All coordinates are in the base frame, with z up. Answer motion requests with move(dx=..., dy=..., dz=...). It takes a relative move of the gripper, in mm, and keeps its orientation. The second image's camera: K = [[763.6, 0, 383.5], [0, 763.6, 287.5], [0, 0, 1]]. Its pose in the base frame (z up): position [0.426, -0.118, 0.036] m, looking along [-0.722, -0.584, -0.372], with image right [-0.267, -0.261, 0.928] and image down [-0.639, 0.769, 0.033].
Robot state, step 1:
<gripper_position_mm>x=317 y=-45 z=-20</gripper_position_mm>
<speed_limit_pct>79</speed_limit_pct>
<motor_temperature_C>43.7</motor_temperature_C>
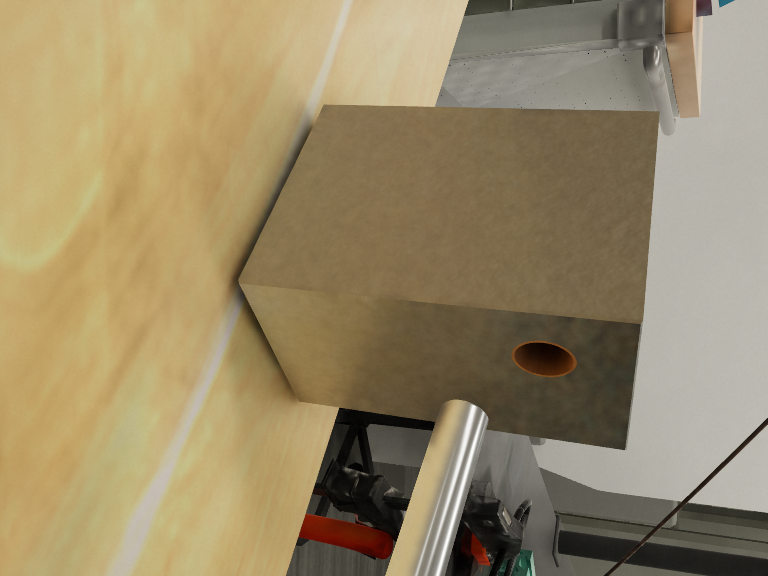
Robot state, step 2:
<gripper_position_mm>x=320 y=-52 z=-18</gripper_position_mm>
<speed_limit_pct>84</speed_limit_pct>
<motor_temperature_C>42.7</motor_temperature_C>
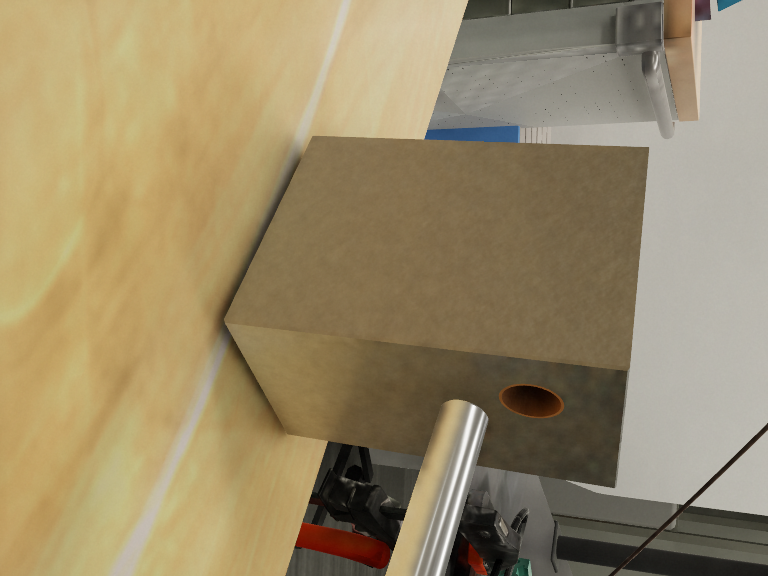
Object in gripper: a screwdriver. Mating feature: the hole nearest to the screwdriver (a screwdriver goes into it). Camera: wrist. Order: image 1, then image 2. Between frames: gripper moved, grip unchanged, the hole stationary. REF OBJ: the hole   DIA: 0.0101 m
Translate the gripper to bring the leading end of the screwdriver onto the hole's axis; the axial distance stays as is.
move(dx=-8, dy=0, dz=8)
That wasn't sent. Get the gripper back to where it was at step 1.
move(dx=-3, dy=7, dz=-2)
